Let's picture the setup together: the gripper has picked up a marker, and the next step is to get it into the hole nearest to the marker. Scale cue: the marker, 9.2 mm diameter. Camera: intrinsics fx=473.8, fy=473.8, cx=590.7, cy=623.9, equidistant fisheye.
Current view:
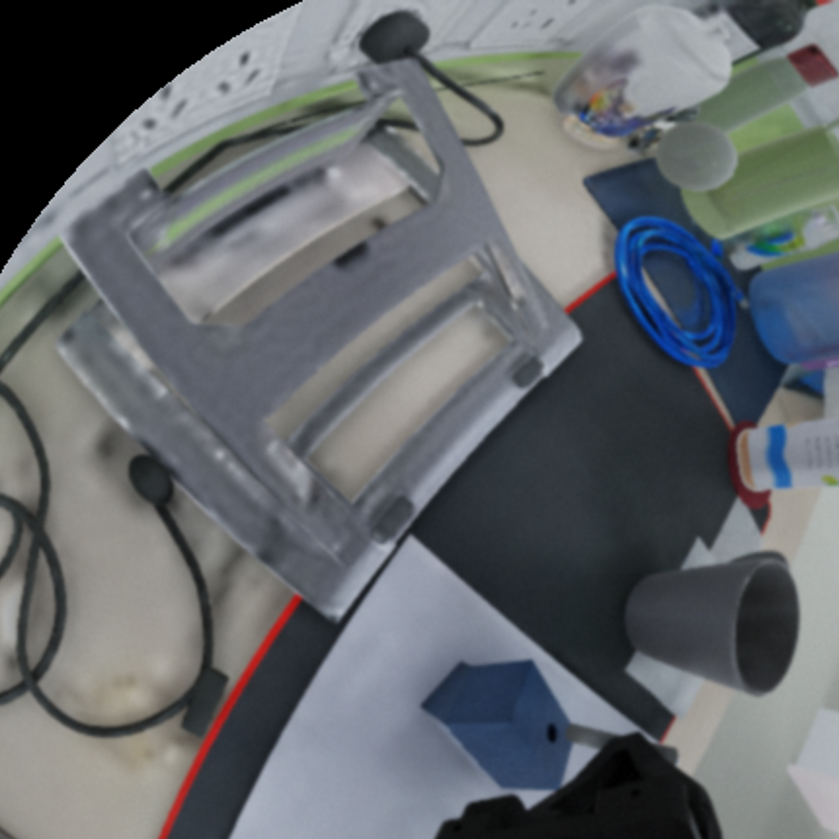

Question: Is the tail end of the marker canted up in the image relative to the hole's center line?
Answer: No
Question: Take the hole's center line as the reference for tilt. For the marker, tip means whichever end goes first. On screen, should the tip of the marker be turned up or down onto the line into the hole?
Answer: down
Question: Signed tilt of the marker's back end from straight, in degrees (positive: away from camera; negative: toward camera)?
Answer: -27°
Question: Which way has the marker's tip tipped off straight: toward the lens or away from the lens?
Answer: Away from the lens, by 27°.
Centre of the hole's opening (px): x=552, y=733
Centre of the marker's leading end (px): x=572, y=732
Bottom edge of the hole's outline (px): x=552, y=743
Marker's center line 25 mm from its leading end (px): x=605, y=741
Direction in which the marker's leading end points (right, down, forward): [-0.64, 0.01, 0.77]
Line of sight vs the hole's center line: 62 degrees
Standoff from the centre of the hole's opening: 9.8 mm
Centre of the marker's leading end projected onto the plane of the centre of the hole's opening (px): x=554, y=733
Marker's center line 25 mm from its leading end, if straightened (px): x=619, y=730
